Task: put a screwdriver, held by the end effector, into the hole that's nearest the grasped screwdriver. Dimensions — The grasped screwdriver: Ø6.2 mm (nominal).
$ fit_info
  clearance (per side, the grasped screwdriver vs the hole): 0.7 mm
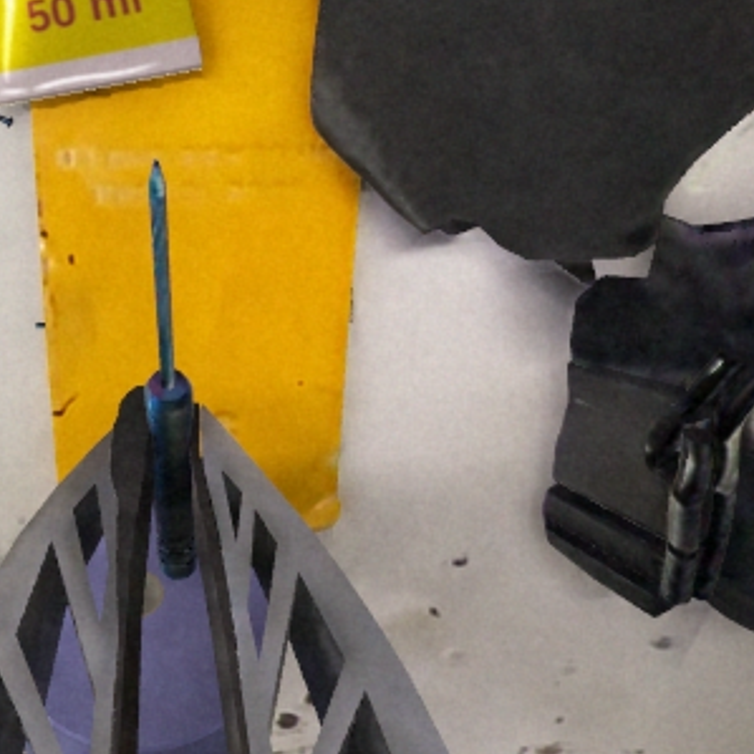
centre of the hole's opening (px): (138, 593)
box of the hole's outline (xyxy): [116, 572, 160, 614]
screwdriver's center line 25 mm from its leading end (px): (173, 473)
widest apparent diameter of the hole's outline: 44 px
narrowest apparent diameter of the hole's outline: 41 px
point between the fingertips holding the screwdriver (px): (173, 455)
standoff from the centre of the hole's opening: 15 mm
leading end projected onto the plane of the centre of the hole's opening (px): (179, 614)
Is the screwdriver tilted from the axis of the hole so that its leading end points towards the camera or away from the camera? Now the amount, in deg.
4° away
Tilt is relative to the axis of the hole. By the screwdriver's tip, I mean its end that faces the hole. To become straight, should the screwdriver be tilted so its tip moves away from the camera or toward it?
It should be tilted so its tip moves toward the camera.
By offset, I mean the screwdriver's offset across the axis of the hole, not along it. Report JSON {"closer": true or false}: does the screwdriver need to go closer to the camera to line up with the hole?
{"closer": false}
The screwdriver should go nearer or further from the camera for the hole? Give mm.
Further, 4 mm.
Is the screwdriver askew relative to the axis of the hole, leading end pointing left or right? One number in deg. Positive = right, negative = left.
+1
